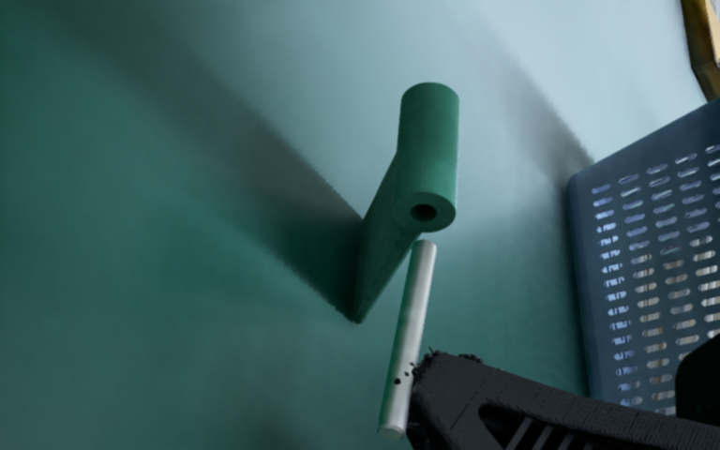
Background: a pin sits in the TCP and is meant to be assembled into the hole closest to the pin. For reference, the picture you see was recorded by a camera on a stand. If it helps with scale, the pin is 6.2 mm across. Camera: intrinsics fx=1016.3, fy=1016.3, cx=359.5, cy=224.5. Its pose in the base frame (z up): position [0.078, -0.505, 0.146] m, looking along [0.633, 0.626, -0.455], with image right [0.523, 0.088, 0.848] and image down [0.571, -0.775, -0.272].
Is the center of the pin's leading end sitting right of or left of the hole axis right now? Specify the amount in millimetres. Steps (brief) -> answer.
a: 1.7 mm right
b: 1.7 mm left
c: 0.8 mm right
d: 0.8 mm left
Leading end at (424, 246), hole at (423, 212)
Gap along the axis ≈ 7.5 mm
Pushed straight in, it lands at (426, 223)
Its miss has a component of 3.3 px right
Scale that way ≈ 3.94 px/mm
Offset = 3.3 / 3.94 = 0.8 mm
=> c
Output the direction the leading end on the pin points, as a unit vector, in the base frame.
[0.10, 0.99, 0.04]
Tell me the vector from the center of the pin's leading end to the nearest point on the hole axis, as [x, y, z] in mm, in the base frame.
[-3.8, 0.0, 1.3]
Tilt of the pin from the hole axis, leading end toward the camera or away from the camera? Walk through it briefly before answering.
If it were straight, the pin would be seen about 52° from end-on
It's seen about 48° from end-on
Its back end leans 52 - 48 = 4° toward the camera, so its leading end points away from the camera
=> Away
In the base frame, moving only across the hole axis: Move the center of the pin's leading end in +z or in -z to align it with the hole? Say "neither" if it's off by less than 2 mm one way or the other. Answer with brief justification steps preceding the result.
Move right ≈ -0.8 mm, along [0.52, 0.00, 0.86]
Move away from the camera ≈ -4.0 mm, along [0.86, 0.00, -0.52]
z: -0.8 × 0.86 + -4.0 × -0.52 = 1.4 mm
=> neither
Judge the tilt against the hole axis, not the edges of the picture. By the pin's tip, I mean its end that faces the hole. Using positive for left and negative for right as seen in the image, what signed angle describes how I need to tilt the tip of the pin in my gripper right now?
5°
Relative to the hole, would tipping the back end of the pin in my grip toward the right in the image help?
Yes
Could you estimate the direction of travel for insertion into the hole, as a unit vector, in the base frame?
[0.00, 1.00, 0.00]
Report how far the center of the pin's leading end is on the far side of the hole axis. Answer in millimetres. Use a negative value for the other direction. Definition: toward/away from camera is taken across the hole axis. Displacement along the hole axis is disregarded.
4.0
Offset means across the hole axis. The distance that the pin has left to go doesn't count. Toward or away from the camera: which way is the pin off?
Away from the camera
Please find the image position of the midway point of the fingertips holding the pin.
(414, 375)
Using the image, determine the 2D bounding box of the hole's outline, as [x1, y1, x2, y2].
[409, 204, 437, 221]
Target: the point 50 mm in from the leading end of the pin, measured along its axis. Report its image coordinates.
(394, 414)
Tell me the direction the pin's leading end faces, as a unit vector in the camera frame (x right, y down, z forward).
[0.18, -0.72, 0.67]
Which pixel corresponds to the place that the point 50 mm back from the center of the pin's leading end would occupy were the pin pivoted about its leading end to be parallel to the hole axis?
(414, 425)
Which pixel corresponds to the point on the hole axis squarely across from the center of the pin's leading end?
(422, 236)
